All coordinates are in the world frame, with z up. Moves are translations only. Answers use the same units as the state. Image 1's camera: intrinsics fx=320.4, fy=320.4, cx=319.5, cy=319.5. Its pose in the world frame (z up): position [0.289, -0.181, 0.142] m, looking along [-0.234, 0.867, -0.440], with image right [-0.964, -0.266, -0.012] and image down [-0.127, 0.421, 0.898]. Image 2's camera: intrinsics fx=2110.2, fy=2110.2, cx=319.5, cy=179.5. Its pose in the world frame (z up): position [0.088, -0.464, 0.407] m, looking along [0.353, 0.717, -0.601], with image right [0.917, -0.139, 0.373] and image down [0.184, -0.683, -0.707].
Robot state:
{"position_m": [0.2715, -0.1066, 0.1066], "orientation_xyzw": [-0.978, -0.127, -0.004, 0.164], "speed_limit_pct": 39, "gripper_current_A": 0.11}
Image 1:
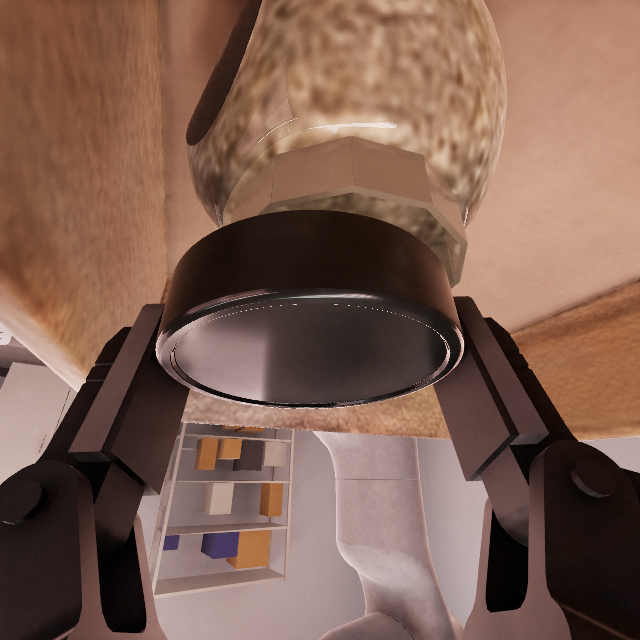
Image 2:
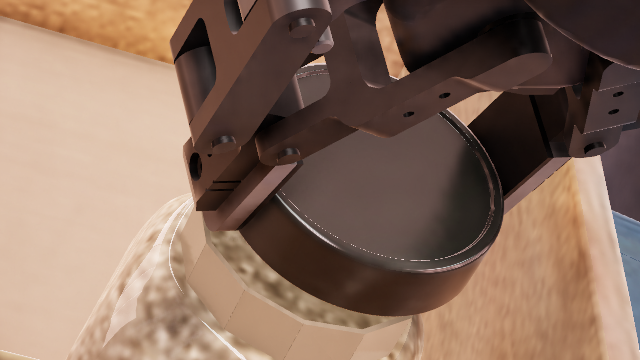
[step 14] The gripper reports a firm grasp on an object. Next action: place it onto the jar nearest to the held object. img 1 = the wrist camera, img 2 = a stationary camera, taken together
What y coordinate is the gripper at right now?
-0.1066 m

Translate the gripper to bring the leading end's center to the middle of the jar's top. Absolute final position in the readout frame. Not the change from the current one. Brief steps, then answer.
Now at [0.2715, -0.1066, 0.1066]
Move by [-0.0069, -0.0051, -0.0070]
x: 0.2715 - 0.0069 = 0.2646
y: -0.1066 - 0.0051 = -0.1117
z: 0.1066 - 0.0070 = 0.0996
Answer: [0.2646, -0.1117, 0.0996]
